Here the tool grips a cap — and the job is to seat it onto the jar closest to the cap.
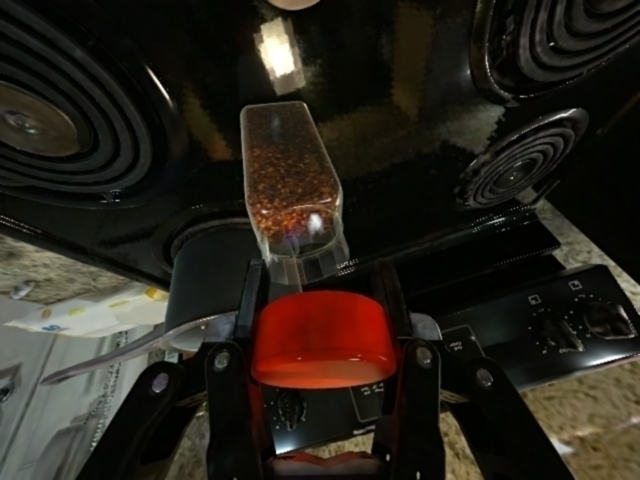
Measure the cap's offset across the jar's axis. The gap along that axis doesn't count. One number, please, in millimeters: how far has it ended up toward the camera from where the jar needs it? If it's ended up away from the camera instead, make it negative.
+8 mm

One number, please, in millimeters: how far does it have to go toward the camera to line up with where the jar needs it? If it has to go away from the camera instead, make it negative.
-8 mm

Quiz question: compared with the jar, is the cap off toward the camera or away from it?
Toward it

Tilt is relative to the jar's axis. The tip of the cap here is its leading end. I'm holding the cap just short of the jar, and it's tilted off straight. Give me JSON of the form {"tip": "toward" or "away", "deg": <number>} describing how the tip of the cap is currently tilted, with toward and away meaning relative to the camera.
{"tip": "away", "deg": 10}

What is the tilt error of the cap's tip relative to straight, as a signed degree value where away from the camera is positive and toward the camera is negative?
+10°

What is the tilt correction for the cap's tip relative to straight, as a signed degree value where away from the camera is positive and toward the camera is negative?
-10°

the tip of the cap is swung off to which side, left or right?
right

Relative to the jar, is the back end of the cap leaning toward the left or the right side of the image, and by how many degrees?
Toward the left side, 11 degrees
